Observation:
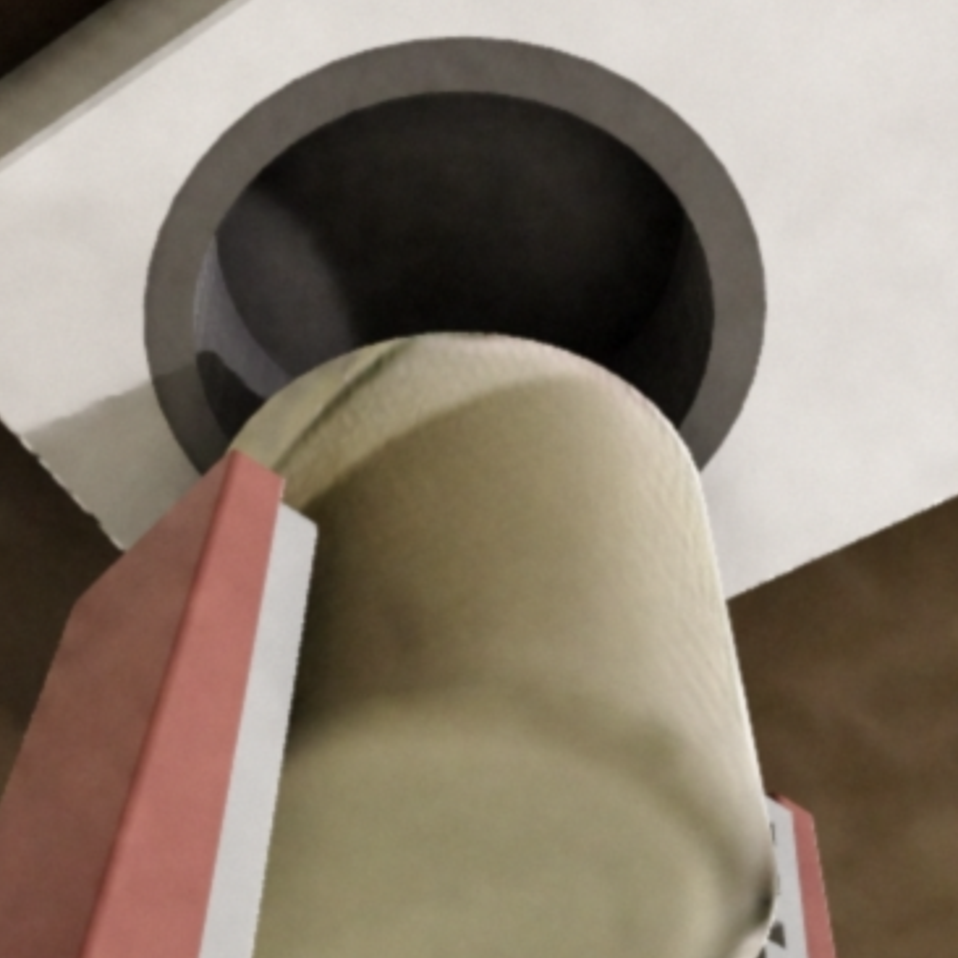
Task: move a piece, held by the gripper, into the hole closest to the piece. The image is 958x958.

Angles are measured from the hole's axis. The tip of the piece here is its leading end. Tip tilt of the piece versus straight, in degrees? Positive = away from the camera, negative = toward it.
-2.8°
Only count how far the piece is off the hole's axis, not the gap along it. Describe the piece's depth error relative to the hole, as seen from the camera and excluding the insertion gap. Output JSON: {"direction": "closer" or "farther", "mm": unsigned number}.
{"direction": "farther", "mm": 13.5}
